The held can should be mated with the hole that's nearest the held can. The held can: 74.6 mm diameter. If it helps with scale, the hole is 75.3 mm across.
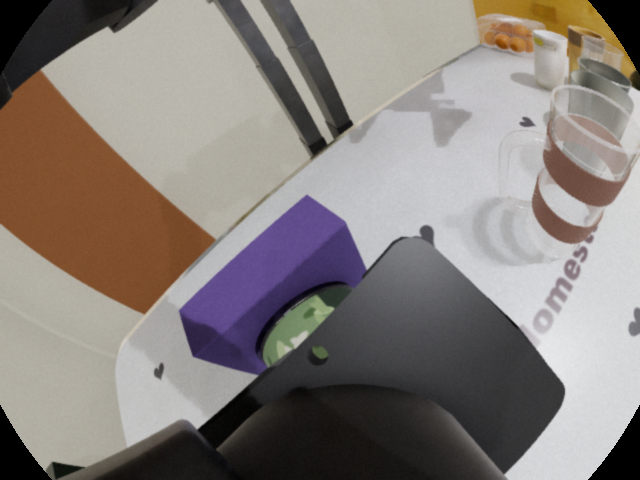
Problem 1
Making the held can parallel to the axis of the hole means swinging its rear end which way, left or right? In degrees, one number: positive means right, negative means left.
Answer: 0
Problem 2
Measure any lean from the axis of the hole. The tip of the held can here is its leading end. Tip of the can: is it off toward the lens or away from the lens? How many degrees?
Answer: Away from the lens, 3°
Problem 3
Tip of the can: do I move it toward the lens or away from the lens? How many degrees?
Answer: Toward the lens, 3°
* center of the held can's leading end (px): (313, 331)
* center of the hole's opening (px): (308, 327)
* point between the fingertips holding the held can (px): (353, 371)
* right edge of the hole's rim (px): (353, 291)
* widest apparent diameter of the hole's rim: 117 px
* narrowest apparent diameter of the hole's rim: 54 px
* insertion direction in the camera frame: [-0.57, -0.50, 0.65]
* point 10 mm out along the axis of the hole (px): (317, 338)
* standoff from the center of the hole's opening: 4 mm
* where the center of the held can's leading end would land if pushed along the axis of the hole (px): (310, 326)
